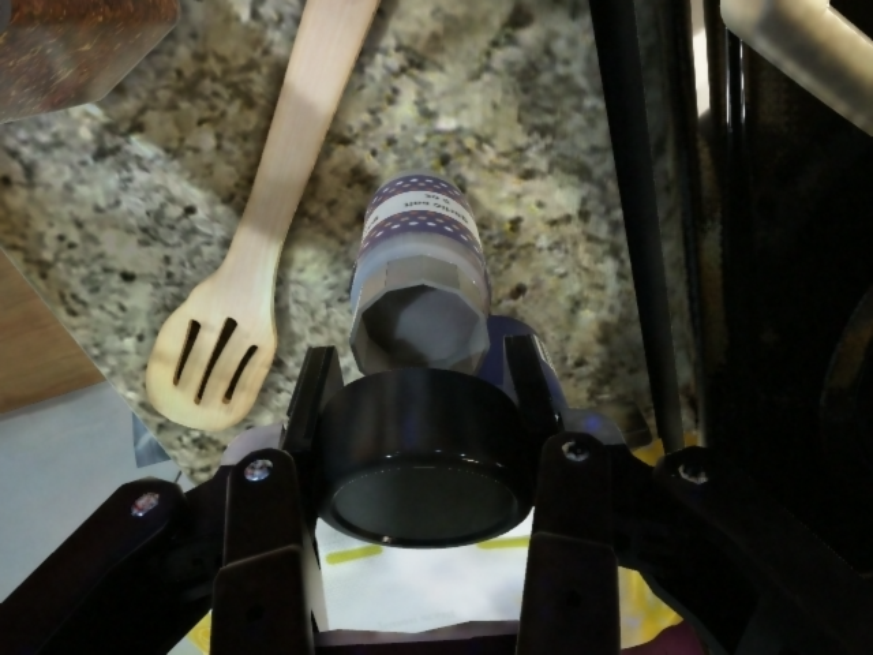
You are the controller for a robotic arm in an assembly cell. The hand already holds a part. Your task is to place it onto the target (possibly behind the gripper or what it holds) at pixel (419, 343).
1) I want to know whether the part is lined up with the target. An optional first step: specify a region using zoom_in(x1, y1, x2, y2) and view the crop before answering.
zoom_in(250, 200, 600, 550)
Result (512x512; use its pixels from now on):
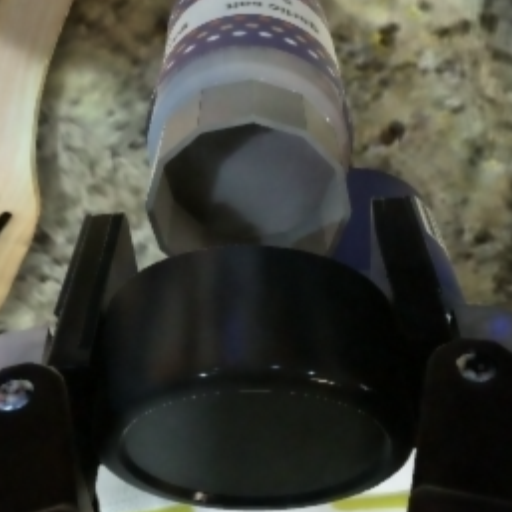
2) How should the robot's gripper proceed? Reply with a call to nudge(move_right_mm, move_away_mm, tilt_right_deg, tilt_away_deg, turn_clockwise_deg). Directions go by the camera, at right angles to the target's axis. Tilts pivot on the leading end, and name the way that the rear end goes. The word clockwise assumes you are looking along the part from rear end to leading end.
nudge(-0.1, -2.3, -1, -17, 0)
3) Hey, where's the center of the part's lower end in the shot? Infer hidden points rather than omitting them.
(249,326)
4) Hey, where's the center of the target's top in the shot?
(248,210)
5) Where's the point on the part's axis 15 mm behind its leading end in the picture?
(252,416)
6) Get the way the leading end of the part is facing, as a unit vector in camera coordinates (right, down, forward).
[-0.05, -0.73, 0.68]
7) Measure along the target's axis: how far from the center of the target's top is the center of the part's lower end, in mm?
30.7 mm
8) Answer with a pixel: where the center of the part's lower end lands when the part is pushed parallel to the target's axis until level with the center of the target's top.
(248,220)
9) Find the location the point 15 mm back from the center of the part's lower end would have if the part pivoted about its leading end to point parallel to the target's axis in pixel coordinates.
(250,397)
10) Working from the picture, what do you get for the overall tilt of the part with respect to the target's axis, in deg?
17
